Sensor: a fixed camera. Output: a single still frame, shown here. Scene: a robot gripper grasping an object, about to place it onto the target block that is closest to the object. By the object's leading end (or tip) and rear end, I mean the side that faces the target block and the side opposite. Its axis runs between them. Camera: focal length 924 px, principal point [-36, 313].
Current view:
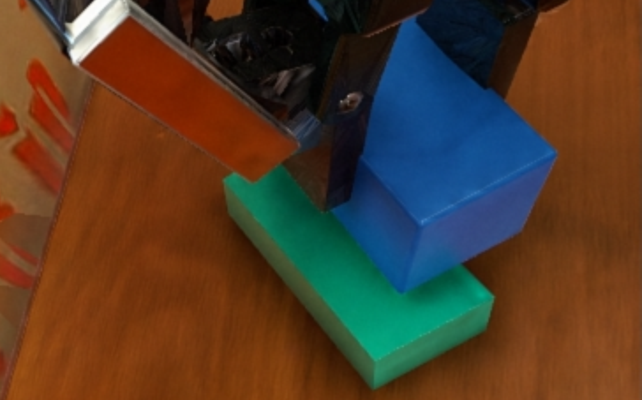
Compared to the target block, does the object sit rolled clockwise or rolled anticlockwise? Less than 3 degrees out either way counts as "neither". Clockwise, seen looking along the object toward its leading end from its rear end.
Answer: neither
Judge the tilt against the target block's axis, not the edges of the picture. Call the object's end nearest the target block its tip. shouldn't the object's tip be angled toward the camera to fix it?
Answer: yes
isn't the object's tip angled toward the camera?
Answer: no
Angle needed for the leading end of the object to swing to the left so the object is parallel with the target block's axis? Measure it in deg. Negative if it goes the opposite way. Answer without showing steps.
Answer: -4
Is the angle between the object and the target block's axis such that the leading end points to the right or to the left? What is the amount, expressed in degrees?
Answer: Left, 4 degrees
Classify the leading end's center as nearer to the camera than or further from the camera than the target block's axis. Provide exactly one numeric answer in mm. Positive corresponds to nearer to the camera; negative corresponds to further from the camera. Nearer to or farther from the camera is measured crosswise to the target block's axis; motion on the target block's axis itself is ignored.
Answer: -14.4
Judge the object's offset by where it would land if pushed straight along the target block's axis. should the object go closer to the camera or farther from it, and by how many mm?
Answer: closer to the camera, 14.4 mm
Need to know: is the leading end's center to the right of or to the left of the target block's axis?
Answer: Right
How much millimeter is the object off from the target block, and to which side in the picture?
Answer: 5.5 mm to the right
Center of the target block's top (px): [346, 232]
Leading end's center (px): [375, 167]
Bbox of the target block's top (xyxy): [221, 122, 496, 362]
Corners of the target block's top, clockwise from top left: [221, 178], [323, 122], [496, 297], [374, 362]
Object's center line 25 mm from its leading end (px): [389, 99]
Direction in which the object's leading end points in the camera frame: [0.27, 0.42, 0.86]
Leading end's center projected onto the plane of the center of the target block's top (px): [374, 181]
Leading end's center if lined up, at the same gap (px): [347, 219]
